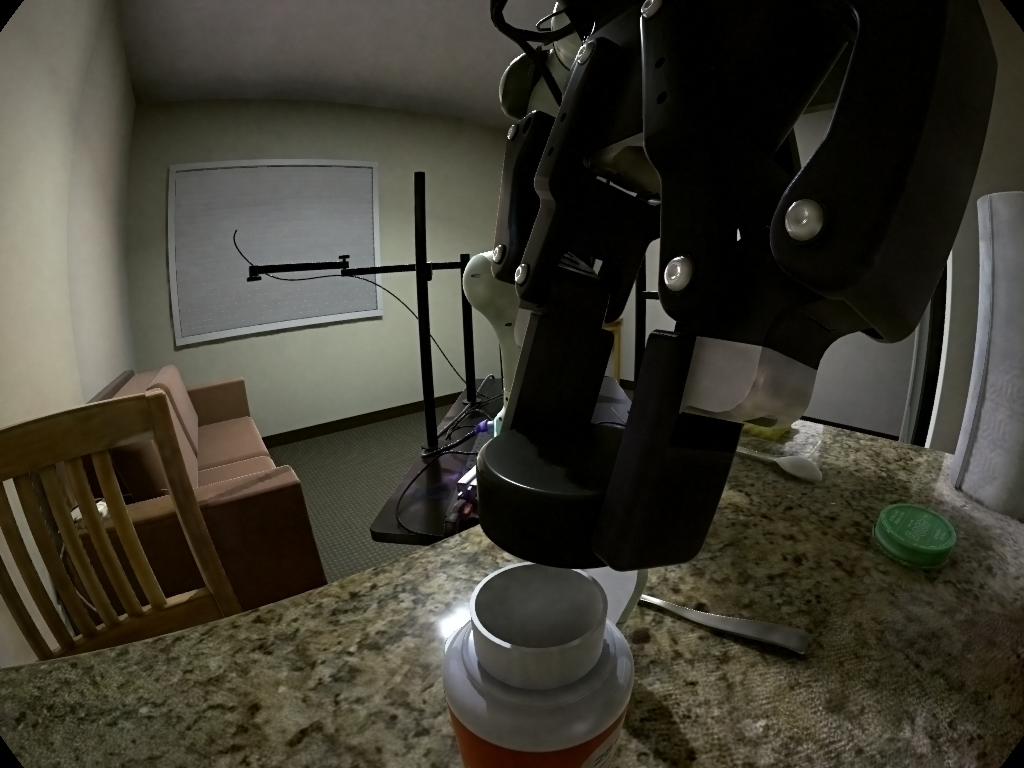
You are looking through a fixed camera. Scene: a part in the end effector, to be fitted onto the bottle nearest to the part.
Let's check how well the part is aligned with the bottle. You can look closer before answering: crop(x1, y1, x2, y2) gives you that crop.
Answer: crop(420, 400, 750, 730)
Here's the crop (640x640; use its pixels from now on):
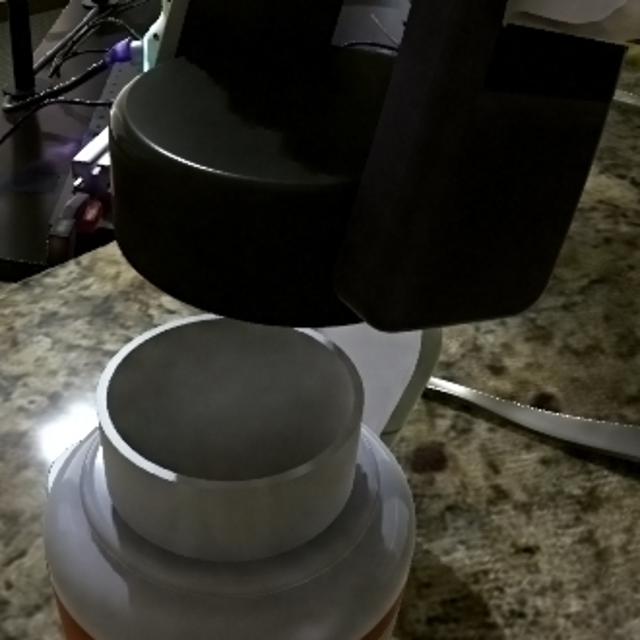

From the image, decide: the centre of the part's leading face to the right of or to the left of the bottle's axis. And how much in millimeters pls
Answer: 7.2 mm right

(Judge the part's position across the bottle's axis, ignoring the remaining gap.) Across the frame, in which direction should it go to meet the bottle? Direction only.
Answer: left

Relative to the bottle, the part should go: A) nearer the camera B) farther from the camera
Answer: A

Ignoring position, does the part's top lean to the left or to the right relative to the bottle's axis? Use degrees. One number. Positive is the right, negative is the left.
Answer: 1

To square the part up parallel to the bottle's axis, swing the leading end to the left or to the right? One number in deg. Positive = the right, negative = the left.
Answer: 1

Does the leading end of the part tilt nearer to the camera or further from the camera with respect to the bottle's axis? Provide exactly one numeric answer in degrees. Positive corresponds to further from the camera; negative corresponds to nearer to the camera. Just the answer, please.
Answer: -1
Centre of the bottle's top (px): [229, 391]
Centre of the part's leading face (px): [296, 219]
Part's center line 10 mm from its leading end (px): [301, 137]
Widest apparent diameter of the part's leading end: 365 px
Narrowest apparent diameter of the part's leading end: 188 px
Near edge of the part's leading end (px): [302, 331]
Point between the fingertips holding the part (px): [308, 209]
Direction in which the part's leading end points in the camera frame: [0.01, 0.97, 0.23]
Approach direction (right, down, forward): [0.03, 0.97, 0.24]

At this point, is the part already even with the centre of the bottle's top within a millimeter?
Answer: No
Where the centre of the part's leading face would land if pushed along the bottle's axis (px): [290, 368]
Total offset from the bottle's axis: 8.5 mm
